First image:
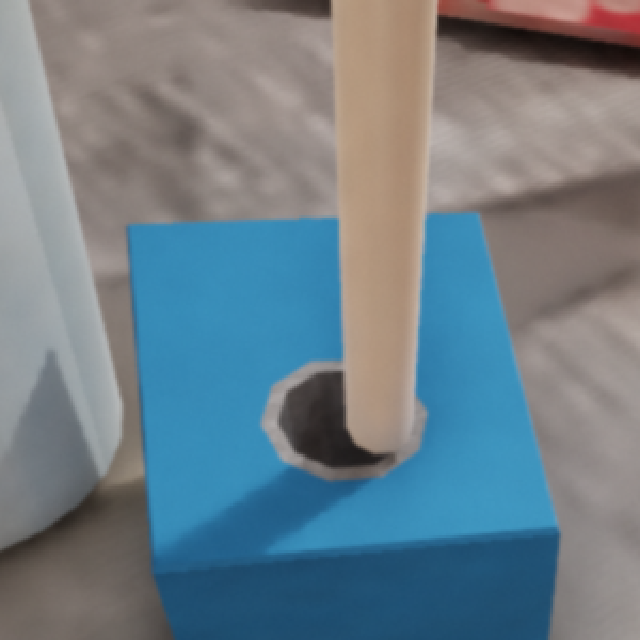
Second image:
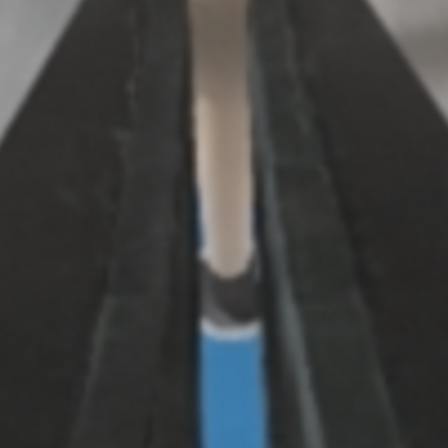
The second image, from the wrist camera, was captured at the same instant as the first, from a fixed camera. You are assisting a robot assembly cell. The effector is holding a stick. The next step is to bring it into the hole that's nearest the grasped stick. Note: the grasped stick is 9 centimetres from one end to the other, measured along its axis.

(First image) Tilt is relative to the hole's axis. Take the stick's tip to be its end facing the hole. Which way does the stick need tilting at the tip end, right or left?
Right
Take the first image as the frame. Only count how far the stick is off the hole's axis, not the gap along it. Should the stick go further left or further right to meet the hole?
left
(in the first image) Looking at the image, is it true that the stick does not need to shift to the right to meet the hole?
Yes
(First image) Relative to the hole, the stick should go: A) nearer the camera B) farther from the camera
B
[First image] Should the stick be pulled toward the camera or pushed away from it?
pushed
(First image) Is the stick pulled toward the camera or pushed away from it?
pulled
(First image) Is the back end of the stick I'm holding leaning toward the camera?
Yes.
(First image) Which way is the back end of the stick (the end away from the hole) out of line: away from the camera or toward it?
Toward it
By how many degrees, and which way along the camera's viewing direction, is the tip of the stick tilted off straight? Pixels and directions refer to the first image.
13° away from the camera
